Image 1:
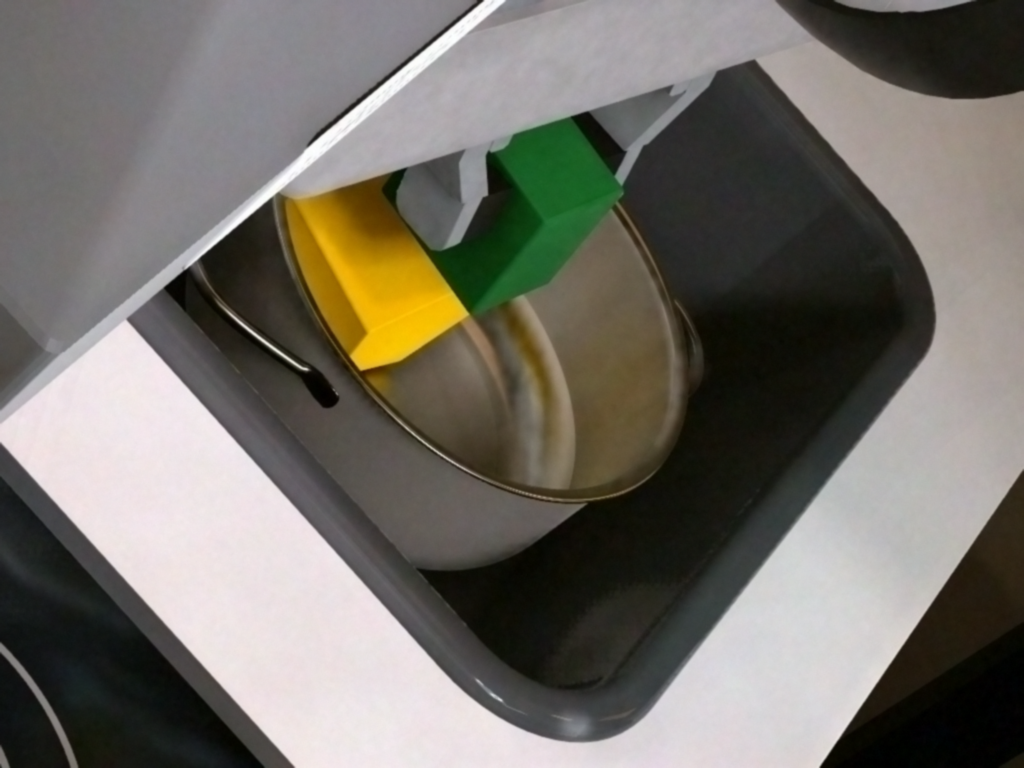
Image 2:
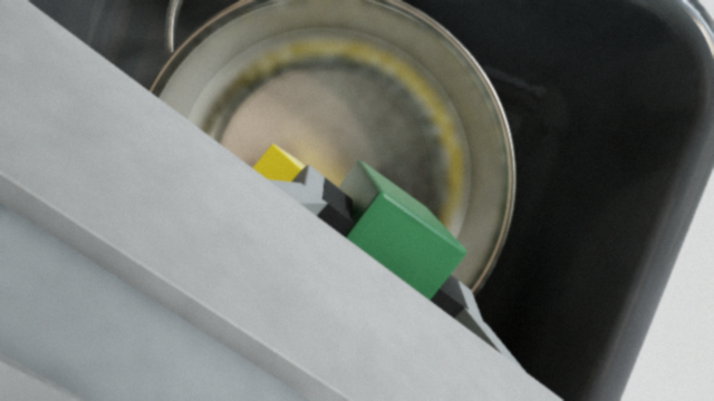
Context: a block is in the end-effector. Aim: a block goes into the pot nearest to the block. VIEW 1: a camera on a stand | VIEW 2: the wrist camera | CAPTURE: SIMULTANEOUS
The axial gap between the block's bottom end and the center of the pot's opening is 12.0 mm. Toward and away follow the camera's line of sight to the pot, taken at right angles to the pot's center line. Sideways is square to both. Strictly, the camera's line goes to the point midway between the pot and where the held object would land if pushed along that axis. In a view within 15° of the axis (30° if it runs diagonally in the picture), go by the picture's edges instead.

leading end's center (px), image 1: [464, 237]
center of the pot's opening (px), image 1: [488, 272]
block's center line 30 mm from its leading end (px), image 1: [523, 162]
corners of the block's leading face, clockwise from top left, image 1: [378, 189], [458, 158], [549, 284], [470, 318]
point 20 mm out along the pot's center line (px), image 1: [541, 227]
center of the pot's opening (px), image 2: [324, 183]
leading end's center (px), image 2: [356, 234]
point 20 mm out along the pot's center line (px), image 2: [323, 187]
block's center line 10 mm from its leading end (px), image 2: [360, 245]
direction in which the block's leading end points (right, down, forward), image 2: [-0.13, -0.25, 0.96]
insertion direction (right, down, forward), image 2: [-0.05, -0.08, 1.00]
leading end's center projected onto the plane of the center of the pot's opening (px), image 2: [354, 228]
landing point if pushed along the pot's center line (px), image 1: [433, 264]

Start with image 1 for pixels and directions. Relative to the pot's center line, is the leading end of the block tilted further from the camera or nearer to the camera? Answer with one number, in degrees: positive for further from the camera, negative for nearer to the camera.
8.2

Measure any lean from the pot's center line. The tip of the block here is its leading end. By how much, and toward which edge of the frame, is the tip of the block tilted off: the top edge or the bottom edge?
7.5° toward the bottom edge

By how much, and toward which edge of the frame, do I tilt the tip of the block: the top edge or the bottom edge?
7.5° toward the top edge

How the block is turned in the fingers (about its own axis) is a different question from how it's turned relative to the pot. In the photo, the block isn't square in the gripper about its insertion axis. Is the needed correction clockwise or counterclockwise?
Clockwise

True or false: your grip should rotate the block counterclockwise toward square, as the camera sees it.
False

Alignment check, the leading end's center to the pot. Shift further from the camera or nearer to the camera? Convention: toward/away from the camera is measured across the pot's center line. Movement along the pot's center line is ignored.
further

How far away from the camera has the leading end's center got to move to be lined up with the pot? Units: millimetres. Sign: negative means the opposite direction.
14

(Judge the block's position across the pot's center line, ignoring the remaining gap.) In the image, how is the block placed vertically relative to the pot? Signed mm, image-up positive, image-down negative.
+10 mm

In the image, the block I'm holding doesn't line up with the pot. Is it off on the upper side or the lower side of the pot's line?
upper
